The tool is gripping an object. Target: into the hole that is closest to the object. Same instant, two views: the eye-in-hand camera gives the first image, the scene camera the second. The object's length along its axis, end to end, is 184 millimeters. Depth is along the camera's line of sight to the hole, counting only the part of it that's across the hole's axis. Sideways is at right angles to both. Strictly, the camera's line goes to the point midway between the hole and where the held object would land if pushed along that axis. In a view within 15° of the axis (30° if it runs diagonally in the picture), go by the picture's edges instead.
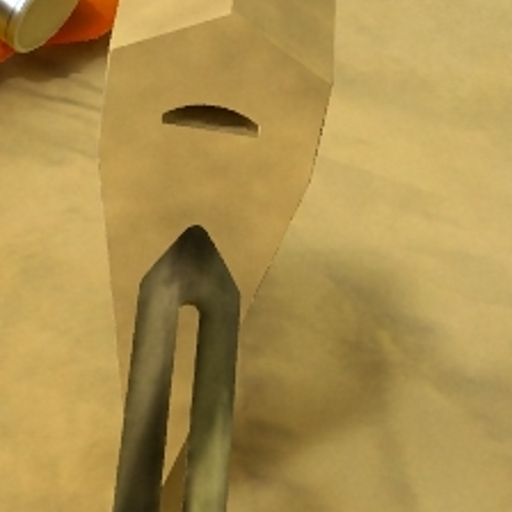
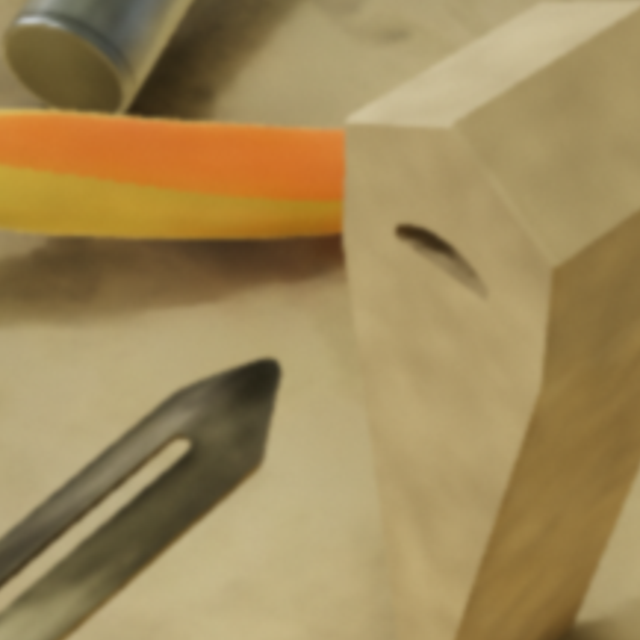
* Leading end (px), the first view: (197, 227)
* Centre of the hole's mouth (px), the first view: (212, 118)
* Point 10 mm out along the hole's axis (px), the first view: (205, 177)
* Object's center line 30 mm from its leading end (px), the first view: (165, 504)
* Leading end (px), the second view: (277, 362)
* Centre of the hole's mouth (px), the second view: (441, 254)
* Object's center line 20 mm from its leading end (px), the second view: (79, 538)
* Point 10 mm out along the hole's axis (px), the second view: (351, 314)
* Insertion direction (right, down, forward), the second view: [0.71, -0.43, 0.55]
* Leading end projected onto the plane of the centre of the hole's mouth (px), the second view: (439, 255)
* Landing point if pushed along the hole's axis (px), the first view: (209, 120)
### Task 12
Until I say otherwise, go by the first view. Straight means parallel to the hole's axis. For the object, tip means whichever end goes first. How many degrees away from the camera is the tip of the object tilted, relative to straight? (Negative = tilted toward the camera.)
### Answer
-12.4°
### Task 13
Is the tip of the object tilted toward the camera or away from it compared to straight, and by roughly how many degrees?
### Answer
Toward the camera, 12.4°
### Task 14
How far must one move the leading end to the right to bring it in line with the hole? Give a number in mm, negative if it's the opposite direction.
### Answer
0
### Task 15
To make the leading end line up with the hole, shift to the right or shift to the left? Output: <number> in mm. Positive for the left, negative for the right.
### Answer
0
